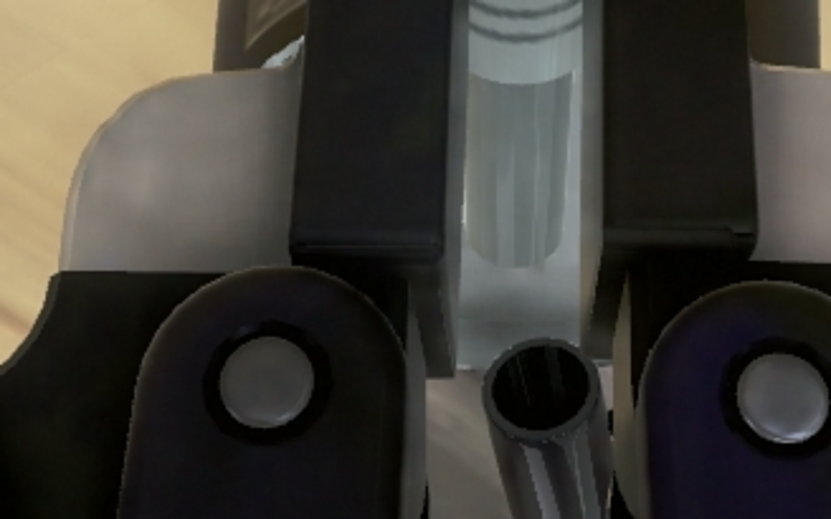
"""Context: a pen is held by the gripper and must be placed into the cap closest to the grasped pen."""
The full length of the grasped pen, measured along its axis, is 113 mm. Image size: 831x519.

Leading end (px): [514, 226]
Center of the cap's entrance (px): [540, 386]
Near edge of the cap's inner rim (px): [549, 429]
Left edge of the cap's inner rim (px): [492, 397]
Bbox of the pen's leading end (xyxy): [464, 186, 564, 268]
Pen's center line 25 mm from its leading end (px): [518, 39]
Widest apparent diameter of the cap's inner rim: 98 px
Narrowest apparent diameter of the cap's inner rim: 84 px
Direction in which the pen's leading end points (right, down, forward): [-0.02, 0.68, 0.74]
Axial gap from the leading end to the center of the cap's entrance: 30.6 mm
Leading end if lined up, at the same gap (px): [500, 202]
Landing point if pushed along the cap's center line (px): [553, 410]
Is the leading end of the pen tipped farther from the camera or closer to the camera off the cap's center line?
Farther
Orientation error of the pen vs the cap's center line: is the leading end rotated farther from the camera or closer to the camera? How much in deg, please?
Farther, 5°
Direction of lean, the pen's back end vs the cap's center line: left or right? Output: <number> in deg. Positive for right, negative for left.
+8
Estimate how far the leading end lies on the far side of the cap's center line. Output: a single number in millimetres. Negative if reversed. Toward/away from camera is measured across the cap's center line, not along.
-3.1
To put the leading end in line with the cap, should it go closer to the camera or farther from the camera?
Farther
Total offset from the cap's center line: 3.2 mm
